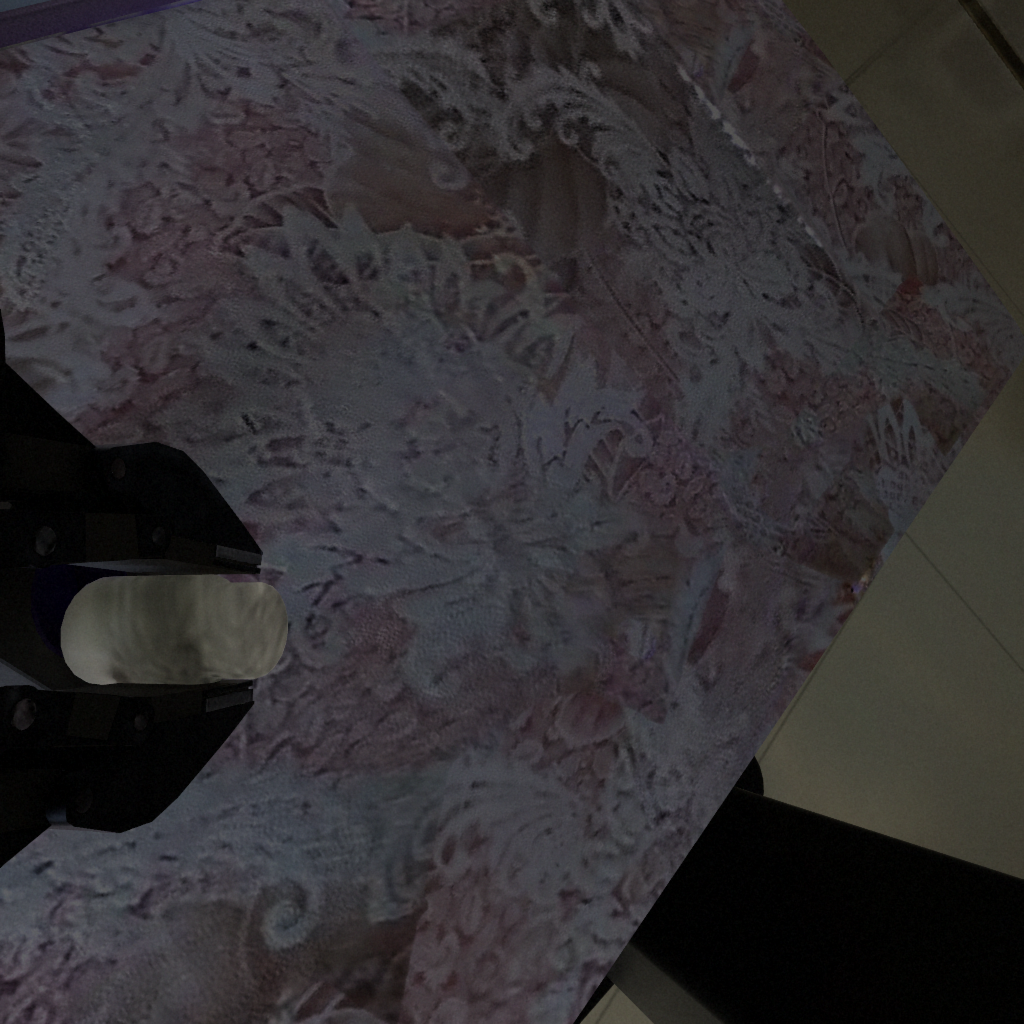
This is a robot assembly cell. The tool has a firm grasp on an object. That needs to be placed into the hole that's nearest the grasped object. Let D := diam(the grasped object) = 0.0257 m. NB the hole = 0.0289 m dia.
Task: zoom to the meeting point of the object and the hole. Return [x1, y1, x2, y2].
[0, 460, 350, 810]
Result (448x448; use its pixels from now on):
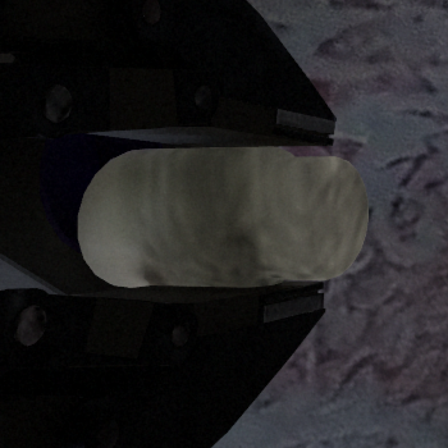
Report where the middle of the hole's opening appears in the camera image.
(108, 171)
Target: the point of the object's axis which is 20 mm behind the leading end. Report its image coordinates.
(223, 217)
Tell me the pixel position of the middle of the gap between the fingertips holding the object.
(254, 213)
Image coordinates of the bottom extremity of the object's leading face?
(127, 286)
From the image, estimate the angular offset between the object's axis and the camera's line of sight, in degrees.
46
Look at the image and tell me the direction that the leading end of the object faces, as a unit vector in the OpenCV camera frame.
[-0.98, 0.04, 0.21]
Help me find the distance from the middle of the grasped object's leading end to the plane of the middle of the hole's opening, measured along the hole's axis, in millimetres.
3.9
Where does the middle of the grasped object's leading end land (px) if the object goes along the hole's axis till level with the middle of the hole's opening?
(113, 217)
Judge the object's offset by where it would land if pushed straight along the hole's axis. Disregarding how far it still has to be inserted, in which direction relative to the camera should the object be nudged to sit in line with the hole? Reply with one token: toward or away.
toward
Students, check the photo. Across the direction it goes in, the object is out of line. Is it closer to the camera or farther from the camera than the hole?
Farther
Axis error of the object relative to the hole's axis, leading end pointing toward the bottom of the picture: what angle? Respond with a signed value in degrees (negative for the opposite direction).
-1
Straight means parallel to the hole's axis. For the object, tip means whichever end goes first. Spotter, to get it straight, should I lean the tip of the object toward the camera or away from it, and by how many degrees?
Toward the camera, 7°
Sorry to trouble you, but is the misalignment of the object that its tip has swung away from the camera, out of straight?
Yes
